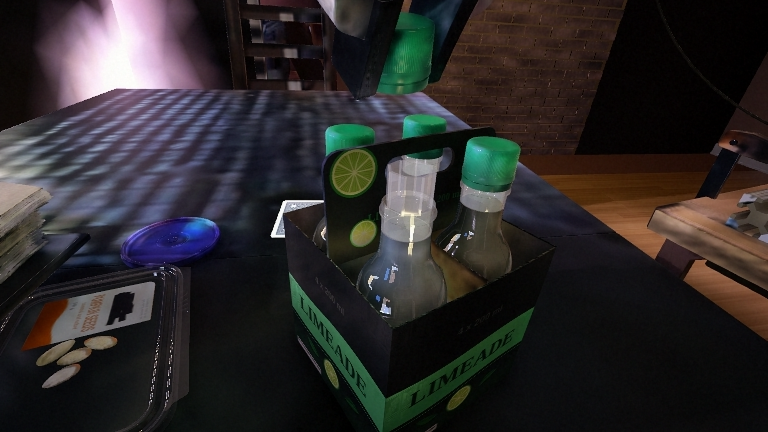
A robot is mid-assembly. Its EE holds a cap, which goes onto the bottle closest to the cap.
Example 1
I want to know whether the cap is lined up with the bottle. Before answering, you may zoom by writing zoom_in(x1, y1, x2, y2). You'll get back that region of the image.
zoom_in(270, 0, 490, 220)
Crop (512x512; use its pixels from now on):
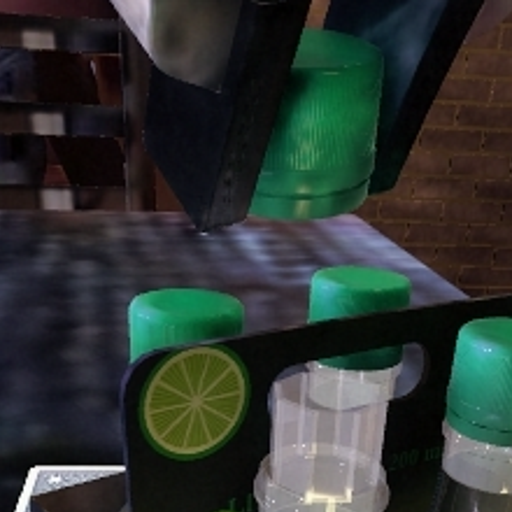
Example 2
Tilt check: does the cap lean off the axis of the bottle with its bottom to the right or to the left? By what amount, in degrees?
1 degree left
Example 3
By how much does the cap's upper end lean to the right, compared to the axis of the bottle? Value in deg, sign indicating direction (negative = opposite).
+1
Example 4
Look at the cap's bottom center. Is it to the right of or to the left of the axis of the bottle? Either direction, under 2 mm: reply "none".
left
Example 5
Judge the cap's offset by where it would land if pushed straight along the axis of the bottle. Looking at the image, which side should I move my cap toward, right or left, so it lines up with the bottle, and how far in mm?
Right, 9.3 mm
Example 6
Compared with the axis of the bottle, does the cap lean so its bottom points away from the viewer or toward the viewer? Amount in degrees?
13 degrees away
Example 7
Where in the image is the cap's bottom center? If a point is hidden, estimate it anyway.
[289, 188]
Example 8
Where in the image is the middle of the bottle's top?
[329, 392]
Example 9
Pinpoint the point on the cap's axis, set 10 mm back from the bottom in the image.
[293, 123]
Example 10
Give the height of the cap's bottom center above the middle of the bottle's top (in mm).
33.4
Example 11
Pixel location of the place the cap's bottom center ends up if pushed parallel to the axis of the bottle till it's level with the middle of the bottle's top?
[279, 381]
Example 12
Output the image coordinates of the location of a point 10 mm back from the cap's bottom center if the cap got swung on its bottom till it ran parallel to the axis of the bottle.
[293, 120]
